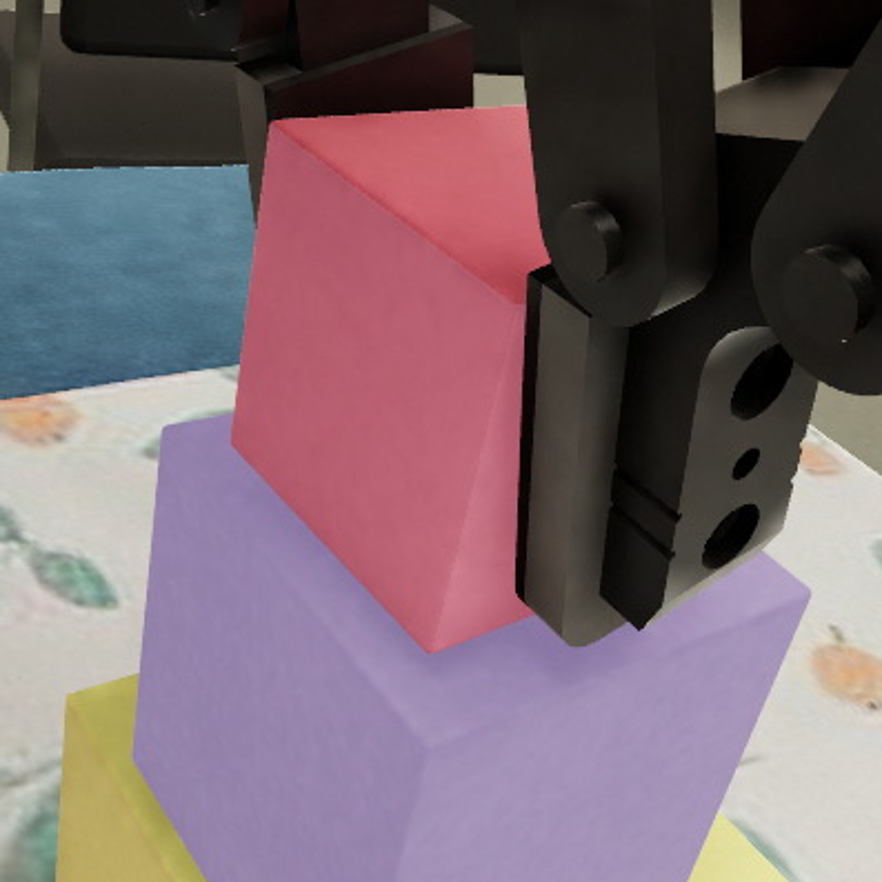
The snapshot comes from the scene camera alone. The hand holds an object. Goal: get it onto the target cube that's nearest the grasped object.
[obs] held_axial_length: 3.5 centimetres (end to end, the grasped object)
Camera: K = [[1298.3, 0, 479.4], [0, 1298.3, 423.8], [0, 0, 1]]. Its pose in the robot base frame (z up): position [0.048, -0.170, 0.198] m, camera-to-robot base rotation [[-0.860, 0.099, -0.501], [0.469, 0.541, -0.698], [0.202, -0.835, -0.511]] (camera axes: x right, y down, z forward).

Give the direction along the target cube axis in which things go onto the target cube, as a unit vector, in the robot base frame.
[0.00, 0.00, -1.00]

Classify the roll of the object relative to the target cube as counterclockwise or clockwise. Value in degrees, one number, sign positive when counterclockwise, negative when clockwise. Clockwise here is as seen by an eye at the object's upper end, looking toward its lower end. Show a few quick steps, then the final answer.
Across its lower end, its midline runs from (367, 411) to (574, 602)
Matched to the target cube, that would run from (371, 410) to (569, 604)
So it's rolled about 2° counterclockwise
So: 2

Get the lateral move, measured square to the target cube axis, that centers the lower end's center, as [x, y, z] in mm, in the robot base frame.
[-4.2, -1.4, 0.0]

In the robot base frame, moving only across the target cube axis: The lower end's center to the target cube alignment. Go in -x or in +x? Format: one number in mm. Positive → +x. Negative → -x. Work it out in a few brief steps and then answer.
Move right ≈ 2.6 mm, along [-0.81, 0.59, 0.00]
Move away from the camera ≈ 3.6 mm, along [-0.59, -0.81, 0.00]
x: 2.6 × -0.81 + 3.6 × -0.59 = -4.2 mm
So: -4.2

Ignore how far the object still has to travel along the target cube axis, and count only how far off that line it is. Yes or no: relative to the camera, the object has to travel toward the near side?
No

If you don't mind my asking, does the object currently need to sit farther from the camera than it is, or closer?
farther

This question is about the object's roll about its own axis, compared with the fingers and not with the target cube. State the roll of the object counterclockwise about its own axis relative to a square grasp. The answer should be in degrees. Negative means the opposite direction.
0

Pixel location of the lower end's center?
(462, 499)

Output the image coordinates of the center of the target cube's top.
(486, 506)

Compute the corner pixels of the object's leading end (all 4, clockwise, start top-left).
(227, 444), (487, 383), (696, 554), (428, 659)

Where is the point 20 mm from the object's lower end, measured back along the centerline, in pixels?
(504, 328)

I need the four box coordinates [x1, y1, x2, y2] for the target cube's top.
[157, 354, 818, 747]

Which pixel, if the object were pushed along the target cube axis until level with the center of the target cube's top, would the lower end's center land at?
(457, 520)

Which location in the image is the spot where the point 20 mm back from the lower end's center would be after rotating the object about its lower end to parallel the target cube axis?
(504, 327)
